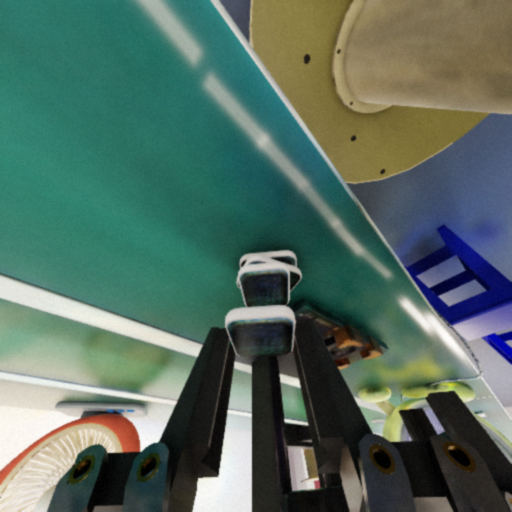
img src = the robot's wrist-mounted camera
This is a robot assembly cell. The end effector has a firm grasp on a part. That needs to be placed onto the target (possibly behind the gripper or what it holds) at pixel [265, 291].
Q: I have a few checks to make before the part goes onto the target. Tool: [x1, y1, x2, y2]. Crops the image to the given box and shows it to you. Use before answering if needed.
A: [210, 210, 340, 340]
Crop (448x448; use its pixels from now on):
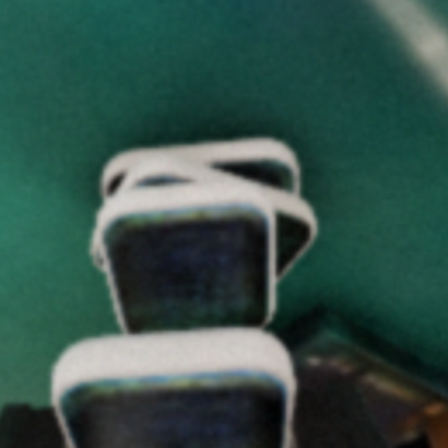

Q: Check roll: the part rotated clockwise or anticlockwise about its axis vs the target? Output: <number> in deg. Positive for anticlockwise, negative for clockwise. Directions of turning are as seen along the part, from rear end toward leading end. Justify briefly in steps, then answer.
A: Across its leading end, its midline runs from (92, 397) to (263, 385)
Matched to the target, that would run from (92, 398) to (263, 385)
So it's rolled about 1° clockwise
Answer: -1

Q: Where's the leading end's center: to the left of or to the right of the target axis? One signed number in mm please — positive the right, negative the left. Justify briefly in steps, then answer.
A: Leading end at (177, 391), target at (191, 280)
Gap along the axis ≈ 30.6 mm
Pushed straight on, it lands at (170, 259)
Its miss has a component of 20.0 px to the left
Scale that way ≈ 4.57 px/mm
Offset = 20.0 / 4.57 = 4.4 mm
Answer: -4.4

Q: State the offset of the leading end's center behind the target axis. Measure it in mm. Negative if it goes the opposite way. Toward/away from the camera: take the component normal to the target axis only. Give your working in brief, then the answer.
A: Leading end at (177, 391), target at (191, 280)
Gap along the axis ≈ 30.6 mm
Pushed straight on, it lands at (170, 259)
Its miss has a component of 22.4 px toward the viewer
Scale that way ≈ 2.93 px/mm
Offset = 22.4 / 2.93 = 7.6 mm
Answer: -7.6
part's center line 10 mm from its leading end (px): (179, 446)
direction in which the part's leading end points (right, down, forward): [-0.02, -0.65, 0.76]
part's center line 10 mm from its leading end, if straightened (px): (180, 447)
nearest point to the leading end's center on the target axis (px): (202, 411)
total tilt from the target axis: 1 deg
